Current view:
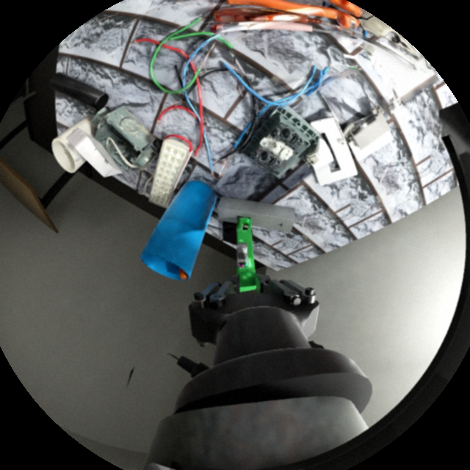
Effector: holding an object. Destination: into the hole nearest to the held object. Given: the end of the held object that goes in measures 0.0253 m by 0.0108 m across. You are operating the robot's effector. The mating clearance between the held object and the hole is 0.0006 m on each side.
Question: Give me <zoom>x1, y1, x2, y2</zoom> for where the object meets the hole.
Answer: <zoom>190, 190, 290, 290</zoom>
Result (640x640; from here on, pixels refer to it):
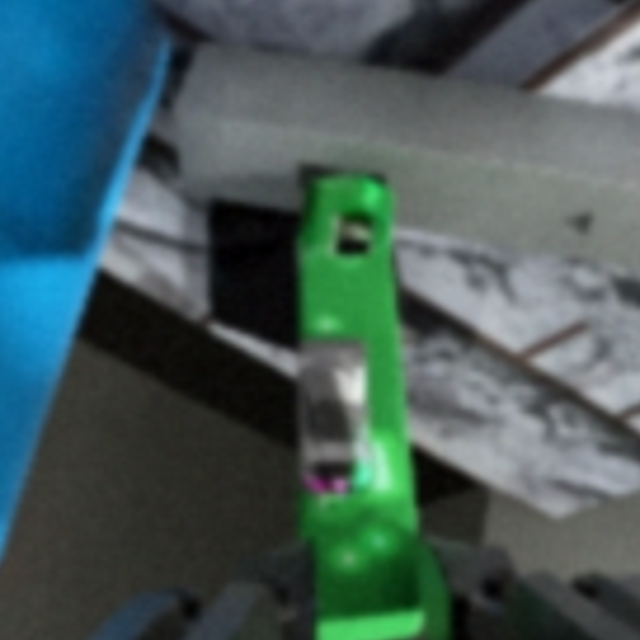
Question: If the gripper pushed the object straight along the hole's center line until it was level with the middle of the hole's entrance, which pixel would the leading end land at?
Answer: (349, 176)
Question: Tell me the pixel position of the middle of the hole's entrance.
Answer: (340, 182)
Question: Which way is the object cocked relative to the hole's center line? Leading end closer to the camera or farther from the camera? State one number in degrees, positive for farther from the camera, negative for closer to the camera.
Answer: +16.4
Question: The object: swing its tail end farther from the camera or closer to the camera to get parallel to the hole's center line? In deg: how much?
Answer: 16.4° farther
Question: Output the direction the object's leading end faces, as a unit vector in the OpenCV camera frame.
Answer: [0.03, -0.64, 0.77]
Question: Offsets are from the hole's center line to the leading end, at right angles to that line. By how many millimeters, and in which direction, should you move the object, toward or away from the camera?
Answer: 3.3 mm away from the camera
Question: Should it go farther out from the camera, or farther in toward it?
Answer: Farther out from the camera, 3.3 mm.
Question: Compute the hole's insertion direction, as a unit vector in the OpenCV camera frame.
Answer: [0.22, -0.80, 0.56]
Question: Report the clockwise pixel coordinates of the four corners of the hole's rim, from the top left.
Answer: (295, 161), (386, 176), (383, 202), (295, 188)
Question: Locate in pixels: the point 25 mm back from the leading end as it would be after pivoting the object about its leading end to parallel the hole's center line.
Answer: (329, 256)
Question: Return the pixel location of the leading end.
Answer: (346, 188)
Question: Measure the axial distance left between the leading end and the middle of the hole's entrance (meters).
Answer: 0.0045
